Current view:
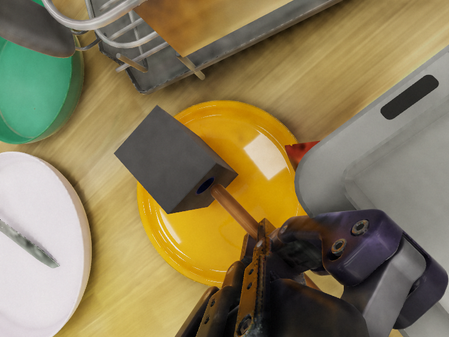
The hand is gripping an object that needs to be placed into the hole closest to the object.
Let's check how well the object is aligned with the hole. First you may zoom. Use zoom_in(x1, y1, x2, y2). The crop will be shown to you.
zoom_in(170, 140, 270, 240)
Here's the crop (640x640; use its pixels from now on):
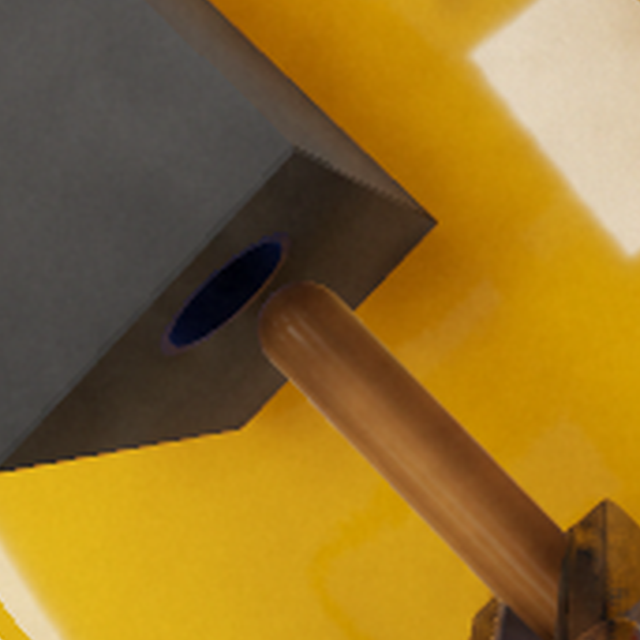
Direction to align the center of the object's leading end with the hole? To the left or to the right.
Left
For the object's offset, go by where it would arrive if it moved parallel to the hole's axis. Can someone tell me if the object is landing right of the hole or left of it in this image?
It's landing right of it.
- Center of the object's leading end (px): (271, 294)
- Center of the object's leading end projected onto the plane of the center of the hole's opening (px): (257, 279)
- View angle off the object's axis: 85 degrees
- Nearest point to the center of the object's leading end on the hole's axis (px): (242, 309)
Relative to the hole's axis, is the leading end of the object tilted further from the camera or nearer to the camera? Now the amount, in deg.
8 degrees nearer
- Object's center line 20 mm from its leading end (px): (396, 423)
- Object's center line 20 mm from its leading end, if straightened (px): (397, 421)
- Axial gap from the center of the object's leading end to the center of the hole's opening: 2.4 mm
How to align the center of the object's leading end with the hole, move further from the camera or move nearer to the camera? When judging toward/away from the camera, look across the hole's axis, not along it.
Nearer
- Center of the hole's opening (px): (227, 294)
